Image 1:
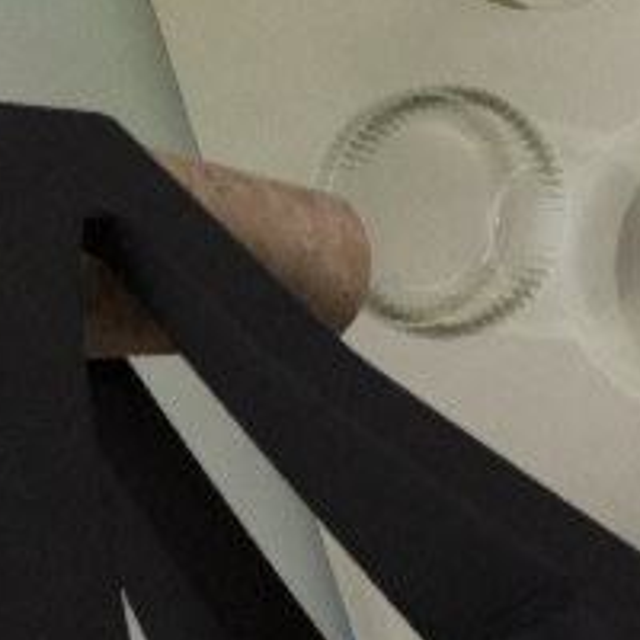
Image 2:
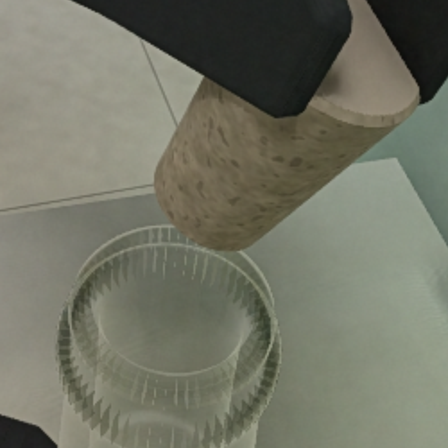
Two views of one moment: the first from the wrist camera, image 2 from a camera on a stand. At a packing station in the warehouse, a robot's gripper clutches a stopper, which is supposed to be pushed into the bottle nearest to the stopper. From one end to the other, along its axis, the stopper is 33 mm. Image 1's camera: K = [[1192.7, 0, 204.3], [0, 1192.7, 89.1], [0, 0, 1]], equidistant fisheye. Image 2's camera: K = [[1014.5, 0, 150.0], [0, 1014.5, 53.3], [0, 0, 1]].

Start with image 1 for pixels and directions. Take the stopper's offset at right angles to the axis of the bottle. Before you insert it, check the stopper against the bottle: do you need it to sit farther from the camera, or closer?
Closer

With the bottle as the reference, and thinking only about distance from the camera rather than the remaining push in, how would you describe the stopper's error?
Further from the camera than the target
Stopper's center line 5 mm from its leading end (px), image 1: (289, 267)
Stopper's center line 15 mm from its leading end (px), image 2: (261, 134)
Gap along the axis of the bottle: 11.8 mm
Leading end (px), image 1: (327, 270)
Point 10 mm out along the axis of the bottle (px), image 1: (357, 197)
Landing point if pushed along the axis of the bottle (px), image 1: (381, 274)
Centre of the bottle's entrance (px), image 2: (173, 299)
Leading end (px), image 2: (208, 199)
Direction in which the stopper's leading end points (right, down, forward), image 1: [0.86, 0.16, 0.48]

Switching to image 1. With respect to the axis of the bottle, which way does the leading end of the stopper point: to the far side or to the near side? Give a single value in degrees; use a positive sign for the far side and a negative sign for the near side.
-21

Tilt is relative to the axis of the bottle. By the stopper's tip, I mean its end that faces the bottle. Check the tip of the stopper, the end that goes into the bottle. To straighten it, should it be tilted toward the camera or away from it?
Away from it
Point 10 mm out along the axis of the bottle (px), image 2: (179, 252)
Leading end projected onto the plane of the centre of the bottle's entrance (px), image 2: (200, 255)
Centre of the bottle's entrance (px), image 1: (401, 205)

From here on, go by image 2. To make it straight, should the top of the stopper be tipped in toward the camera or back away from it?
It should be tipped 3 degrees back away from the camera.

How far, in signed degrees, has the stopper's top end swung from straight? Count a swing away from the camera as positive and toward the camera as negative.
-3°
